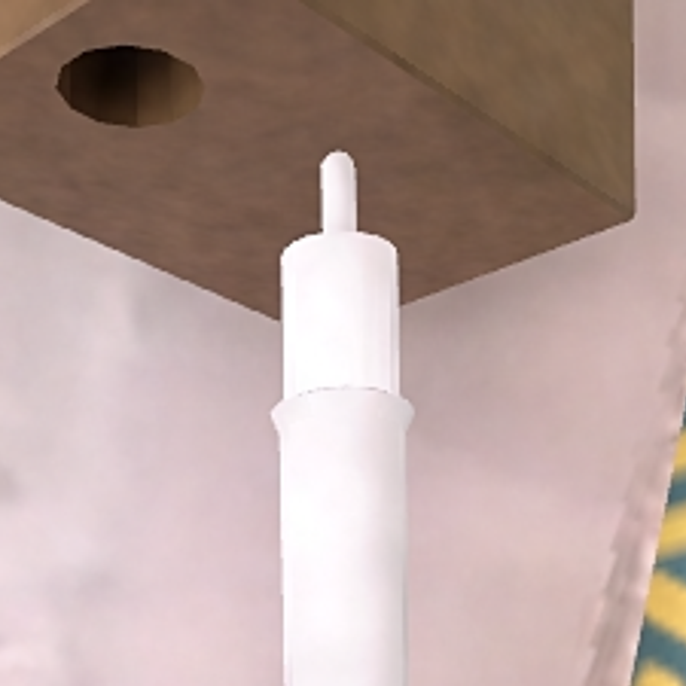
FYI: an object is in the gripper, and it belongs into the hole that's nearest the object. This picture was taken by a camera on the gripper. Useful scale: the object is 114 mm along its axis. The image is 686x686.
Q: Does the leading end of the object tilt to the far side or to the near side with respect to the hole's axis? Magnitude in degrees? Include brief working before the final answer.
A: Leading end at (337, 153)
30 mm back along its center line: (344, 520)
If it were straight, that would be at (341, 517)
The difference has a component of 3.0 px to the far side
At about 3.59 px/mm, that's 3.0 / 3.59 = 0.8 mm
Its tail end leans asin(0.8 / 30) = 2° that way, so its leading end points to the near side
Final answer: Near side, 2°

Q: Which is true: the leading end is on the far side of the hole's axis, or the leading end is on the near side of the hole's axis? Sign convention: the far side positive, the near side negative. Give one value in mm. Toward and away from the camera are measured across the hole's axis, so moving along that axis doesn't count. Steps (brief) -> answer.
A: Leading end at (337, 153), hole at (130, 88)
Gap along the axis ≈ 7.7 mm
Pushed straight in, it lands at (336, 60)
Its miss has a component of 30.0 px to the near side
Scale that way ≈ 6.77 px/mm
Offset = 30.0 / 6.77 = 4.4 mm
Final answer: -4.4
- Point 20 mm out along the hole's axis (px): (133, 324)
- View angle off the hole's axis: 61°
